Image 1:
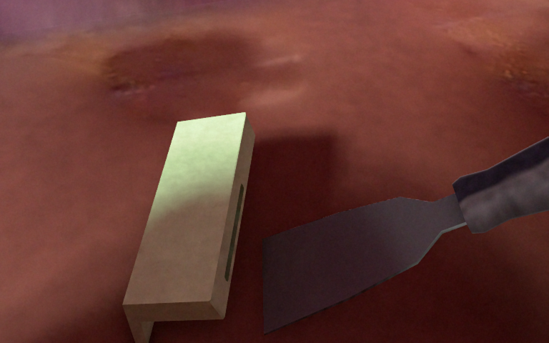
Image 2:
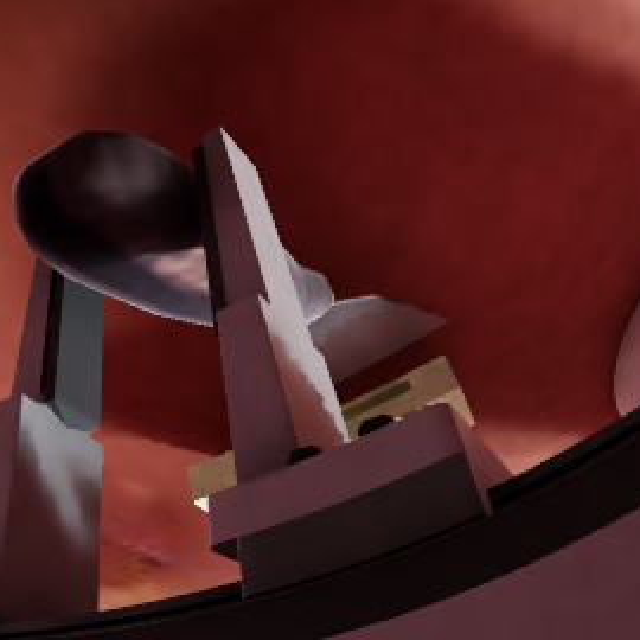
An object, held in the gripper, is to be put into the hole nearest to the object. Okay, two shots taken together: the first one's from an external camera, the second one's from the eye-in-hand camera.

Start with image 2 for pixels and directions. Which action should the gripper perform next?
Tilt the object's back end 8° to the right and 17° toward the top of the picture, pivoting on its leading end. Shift the object 23.3 mm to the left and 10.9 mm toward the bottom of the picture. Then slide it straight in.
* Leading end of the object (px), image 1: (263, 283)
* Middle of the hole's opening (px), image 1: (234, 229)
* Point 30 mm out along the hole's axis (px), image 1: (296, 224)
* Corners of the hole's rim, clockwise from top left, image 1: (241, 182), (244, 187), (227, 283), (224, 278)
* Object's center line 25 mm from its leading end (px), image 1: (312, 265)
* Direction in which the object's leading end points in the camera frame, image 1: [-0.85, 0.39, 0.36]
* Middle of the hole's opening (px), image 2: (347, 414)
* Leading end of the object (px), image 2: (389, 353)
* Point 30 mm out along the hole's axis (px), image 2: (324, 383)
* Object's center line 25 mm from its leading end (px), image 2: (369, 344)
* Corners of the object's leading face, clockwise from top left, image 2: (331, 382), (446, 319), (447, 321), (332, 385)
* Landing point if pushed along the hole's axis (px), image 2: (397, 369)
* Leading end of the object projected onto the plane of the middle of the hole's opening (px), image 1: (233, 285)
